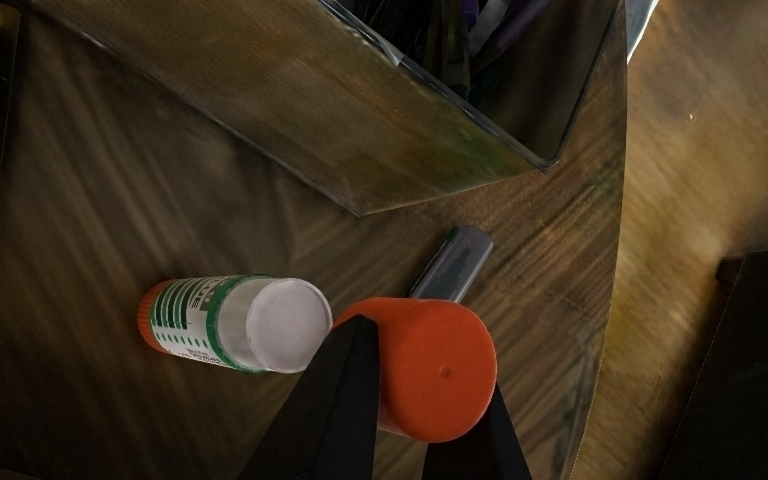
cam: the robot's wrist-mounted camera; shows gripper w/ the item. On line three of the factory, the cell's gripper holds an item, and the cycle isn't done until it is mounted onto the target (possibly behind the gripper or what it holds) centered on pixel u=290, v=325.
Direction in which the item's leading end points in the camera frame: [-0.53, 0.05, 0.85]

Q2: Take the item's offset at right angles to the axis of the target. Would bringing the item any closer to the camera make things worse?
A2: No
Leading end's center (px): (377, 360)
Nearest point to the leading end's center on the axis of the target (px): (363, 331)
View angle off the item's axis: 32 deg
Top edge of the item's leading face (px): (384, 297)

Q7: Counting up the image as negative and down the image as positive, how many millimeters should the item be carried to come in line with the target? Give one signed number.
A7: -5.6 mm
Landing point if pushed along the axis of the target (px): (303, 350)
